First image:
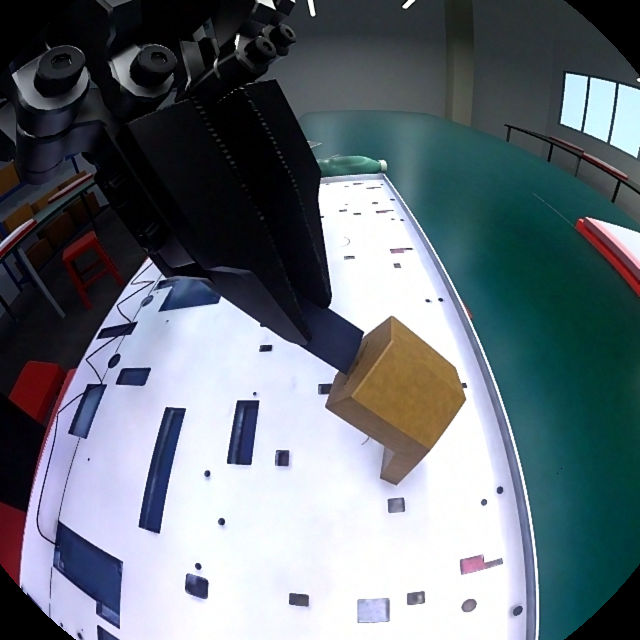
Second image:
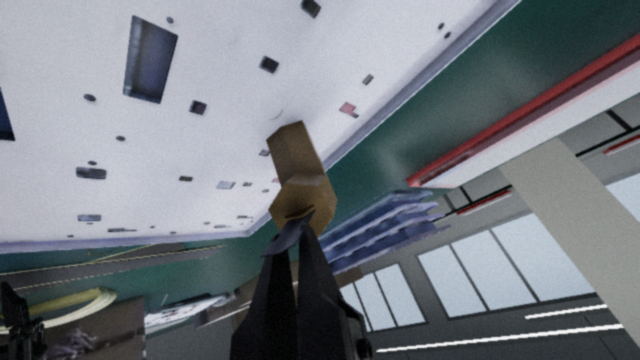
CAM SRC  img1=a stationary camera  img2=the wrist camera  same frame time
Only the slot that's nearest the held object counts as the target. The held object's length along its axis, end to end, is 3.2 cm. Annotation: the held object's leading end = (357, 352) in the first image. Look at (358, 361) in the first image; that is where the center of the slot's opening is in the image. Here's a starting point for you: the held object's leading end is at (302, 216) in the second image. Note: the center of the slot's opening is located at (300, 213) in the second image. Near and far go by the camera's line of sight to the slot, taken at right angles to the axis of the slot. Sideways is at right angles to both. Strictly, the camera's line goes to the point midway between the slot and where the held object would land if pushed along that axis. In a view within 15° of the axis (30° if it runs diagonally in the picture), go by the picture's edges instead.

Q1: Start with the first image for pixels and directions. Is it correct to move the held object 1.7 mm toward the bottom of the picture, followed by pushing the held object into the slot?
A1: Not yet. Tilt the held object's back end 4 degrees toward the top of the picture and 3 degrees to the far side, pivoting on its leading end. Then make that move, and push it straight in.
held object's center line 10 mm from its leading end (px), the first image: (327, 333)
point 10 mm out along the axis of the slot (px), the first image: (331, 340)
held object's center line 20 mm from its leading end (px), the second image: (288, 236)
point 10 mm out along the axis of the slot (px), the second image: (295, 220)
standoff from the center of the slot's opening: 2.1 mm
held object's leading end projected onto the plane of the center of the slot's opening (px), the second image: (303, 214)
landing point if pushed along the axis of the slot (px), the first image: (362, 356)
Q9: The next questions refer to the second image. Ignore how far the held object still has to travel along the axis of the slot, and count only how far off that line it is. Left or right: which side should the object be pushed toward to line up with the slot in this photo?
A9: left
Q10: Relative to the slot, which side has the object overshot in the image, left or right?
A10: Right
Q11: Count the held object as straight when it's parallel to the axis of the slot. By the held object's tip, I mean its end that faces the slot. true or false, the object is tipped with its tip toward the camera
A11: true
